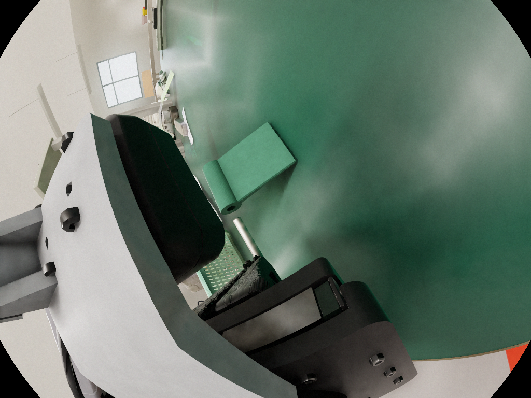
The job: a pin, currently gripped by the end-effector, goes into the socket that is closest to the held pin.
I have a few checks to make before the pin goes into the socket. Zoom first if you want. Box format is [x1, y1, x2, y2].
[190, 170, 290, 270]
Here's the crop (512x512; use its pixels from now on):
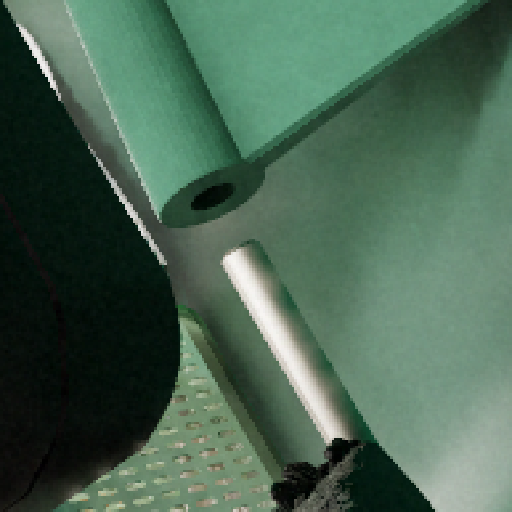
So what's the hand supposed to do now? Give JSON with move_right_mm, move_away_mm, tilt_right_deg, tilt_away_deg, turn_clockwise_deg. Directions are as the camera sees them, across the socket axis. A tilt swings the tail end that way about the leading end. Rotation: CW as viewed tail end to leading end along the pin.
{"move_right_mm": 0.0, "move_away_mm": -6.1, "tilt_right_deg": -4, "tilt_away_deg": -11, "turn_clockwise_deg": 0}
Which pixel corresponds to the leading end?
(238, 248)
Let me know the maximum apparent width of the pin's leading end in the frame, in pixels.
43 px
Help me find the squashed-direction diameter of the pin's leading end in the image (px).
7 px
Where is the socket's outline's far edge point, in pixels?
(217, 205)
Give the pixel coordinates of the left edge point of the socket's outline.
(190, 207)
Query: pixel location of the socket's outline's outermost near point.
(208, 188)
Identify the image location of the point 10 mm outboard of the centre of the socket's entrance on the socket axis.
(242, 258)
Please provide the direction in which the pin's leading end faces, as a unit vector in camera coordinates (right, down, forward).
[-0.51, -0.84, 0.16]
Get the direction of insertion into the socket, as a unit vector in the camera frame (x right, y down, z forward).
[-0.46, -0.81, 0.35]
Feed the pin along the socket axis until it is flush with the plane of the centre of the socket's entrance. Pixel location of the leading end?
(220, 211)
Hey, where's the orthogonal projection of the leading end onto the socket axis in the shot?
(231, 235)
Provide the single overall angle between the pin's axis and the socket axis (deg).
11 deg
